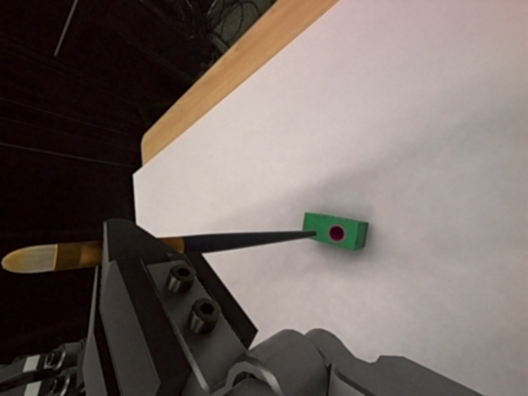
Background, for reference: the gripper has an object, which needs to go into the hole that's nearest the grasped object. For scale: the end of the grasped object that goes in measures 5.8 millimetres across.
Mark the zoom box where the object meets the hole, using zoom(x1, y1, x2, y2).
zoom(270, 180, 370, 280)
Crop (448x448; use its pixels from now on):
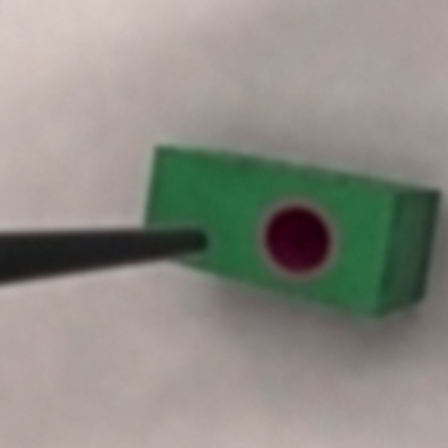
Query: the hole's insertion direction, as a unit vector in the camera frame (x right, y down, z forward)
[0.60, 0.08, 0.79]
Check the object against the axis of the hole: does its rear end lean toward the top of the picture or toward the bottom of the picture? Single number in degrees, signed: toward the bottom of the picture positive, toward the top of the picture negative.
0
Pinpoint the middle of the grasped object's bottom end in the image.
[197, 240]
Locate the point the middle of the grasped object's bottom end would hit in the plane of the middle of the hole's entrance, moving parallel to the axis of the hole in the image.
[250, 235]
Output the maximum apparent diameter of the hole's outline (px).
66 px
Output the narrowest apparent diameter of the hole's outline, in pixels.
61 px
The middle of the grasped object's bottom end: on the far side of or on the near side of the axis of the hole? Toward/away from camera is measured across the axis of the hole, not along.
far side
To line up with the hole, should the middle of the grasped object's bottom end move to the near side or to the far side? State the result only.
near side
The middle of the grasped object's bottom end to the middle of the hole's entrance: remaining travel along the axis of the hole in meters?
0.0237 m
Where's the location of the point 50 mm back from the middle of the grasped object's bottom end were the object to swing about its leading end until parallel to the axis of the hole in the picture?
[31, 258]
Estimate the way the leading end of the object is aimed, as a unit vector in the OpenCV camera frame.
[0.65, 0.08, 0.76]
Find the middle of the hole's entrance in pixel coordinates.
[296, 239]
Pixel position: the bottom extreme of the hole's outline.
[302, 271]
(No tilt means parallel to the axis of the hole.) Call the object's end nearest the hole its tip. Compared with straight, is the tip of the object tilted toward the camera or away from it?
The tip is tilted 3° toward the camera.
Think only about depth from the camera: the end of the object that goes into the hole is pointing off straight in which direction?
Toward the camera
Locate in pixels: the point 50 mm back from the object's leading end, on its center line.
[12, 257]
